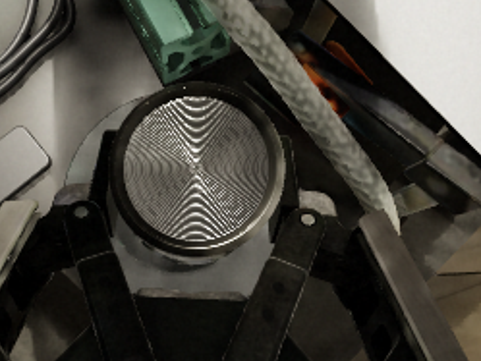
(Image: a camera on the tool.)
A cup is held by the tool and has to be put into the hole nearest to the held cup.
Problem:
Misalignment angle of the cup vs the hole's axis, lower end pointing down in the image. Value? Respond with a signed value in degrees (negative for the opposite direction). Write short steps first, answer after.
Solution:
Lower end at (192, 194)
50 mm back along its center line: (194, 177)
If it were straight, that would be at (195, 167)
The difference has a component of 9.8 px down in the image
At about 2.76 px/mm, that's 9.8 / 2.76 = 3.6 mm
Its tail end leans asin(3.6 / 50) = 4° that way, so its lower end points up in the image
=> -4
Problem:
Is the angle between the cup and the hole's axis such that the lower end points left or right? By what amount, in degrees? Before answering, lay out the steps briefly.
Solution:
Lower end at (192, 194)
50 mm back along its center line: (194, 177)
If it were straight, that would be at (195, 167)
The difference has a component of 1.7 px left
At about 2.83 px/mm, that's 1.7 / 2.83 = 0.6 mm
Its tail end leans asin(0.6 / 50) = 1° that way, so its lower end points right
=> right, 1°
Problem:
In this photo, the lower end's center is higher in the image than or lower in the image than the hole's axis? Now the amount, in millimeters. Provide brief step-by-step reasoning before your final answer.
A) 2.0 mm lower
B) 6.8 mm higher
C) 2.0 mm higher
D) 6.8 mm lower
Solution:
Lower end at (192, 194), hole at (177, 200)
Gap along the axis ≈ 3.6 mm
Pushed straight in, it lands at (191, 196)
Its miss has a component of 4.3 px up in the image
Scale that way ≈ 2.11 px/mm
Offset = 4.3 / 2.11 = 2.0 mm
=> C
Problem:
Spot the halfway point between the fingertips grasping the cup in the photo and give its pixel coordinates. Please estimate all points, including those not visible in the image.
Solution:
(194, 140)
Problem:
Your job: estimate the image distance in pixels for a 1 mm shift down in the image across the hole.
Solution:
2.1
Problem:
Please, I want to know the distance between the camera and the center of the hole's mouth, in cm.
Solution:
22.1 cm
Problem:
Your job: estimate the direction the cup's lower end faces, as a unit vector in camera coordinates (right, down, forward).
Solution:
[0.02, 0.09, 1.00]
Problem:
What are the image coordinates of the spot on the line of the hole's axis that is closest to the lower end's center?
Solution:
(177, 199)
